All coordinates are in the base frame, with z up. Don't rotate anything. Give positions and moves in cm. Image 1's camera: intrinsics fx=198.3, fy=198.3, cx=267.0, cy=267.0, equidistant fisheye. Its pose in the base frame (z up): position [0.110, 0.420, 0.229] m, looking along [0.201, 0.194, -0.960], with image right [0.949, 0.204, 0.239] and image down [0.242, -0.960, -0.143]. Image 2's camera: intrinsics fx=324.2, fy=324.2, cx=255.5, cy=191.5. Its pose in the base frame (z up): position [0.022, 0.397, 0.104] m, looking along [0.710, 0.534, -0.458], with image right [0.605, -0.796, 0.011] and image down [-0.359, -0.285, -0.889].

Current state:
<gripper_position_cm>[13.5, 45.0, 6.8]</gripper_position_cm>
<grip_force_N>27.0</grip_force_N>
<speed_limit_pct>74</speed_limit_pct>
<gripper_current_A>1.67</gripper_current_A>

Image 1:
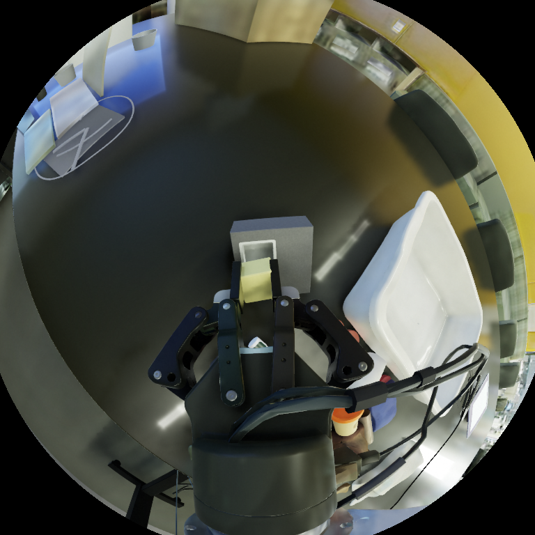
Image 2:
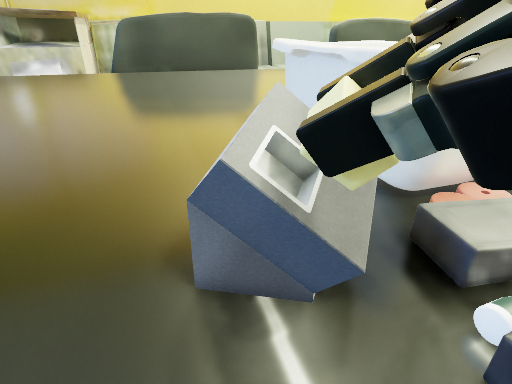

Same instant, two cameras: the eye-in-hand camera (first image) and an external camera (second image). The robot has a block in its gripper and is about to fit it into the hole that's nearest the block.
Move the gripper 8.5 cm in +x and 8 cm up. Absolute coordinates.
[22.0, 45.0, 14.8]

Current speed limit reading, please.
74%

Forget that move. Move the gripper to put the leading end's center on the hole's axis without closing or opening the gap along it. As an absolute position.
[13.4, 45.4, 7.2]
